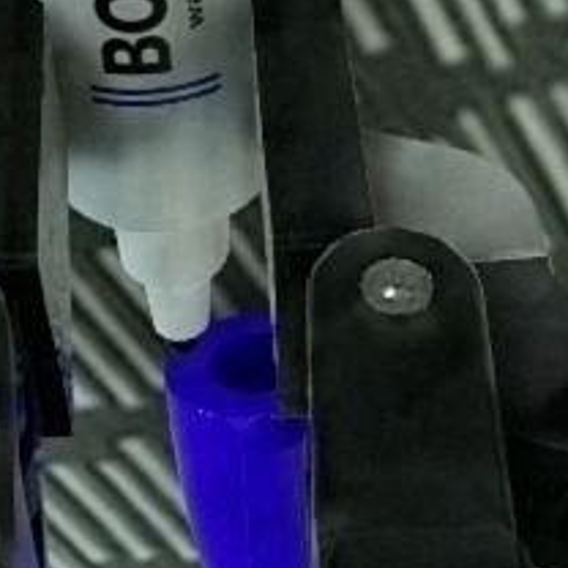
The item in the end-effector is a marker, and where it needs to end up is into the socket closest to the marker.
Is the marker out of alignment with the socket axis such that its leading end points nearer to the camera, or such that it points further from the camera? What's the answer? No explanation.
Further

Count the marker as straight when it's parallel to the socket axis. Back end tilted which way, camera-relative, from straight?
Toward the camera.

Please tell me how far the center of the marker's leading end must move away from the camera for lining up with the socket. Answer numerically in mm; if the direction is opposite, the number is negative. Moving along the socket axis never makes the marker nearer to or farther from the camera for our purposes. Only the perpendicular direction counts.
1.1

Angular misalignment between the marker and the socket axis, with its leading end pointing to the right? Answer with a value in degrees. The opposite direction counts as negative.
-1
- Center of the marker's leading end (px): (184, 354)
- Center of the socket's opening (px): (261, 363)
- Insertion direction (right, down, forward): [0.06, 0.75, 0.66]
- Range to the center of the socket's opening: 21.1 cm
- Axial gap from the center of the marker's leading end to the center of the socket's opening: 3.9 mm
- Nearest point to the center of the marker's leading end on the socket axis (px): (259, 340)
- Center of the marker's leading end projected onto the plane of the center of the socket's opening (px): (187, 377)
